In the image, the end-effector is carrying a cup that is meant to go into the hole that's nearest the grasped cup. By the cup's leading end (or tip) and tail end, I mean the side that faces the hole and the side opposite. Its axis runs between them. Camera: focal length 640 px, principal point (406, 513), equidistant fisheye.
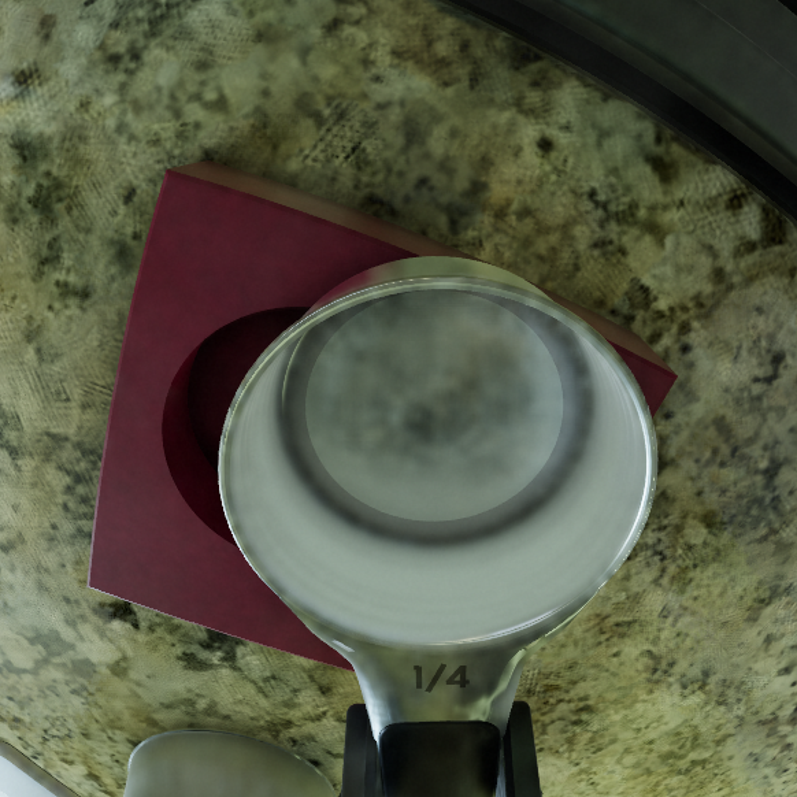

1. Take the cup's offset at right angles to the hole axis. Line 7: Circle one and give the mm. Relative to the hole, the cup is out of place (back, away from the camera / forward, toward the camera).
Forward, toward the camera, 16 mm
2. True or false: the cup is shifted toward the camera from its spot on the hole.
True
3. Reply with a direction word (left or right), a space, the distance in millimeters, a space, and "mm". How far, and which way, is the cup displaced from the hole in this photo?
right 23 mm
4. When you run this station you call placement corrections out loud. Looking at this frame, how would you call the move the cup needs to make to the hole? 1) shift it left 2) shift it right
1
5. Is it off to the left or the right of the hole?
right
